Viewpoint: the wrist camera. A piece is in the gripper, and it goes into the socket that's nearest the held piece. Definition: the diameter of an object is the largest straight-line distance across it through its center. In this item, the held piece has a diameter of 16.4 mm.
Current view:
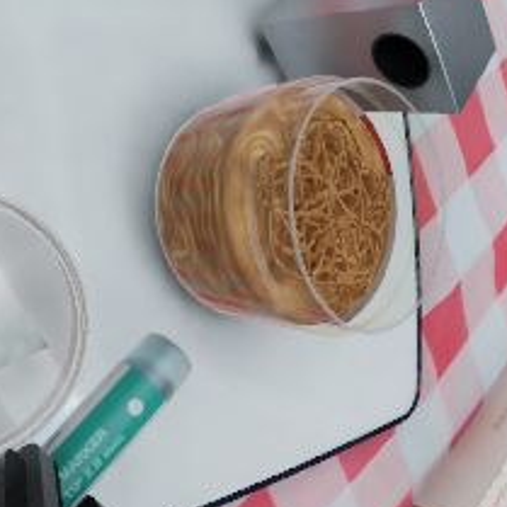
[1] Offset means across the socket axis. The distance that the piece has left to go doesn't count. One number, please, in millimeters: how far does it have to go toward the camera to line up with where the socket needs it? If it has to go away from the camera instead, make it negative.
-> +7 mm
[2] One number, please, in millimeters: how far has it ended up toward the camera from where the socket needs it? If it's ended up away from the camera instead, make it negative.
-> -7 mm
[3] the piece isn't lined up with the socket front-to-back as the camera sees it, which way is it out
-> back, away from the camera
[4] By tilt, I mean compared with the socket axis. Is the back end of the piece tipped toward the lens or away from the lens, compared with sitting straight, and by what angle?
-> Toward the lens, 3°
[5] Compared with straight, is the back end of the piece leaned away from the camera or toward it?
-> Toward the camera
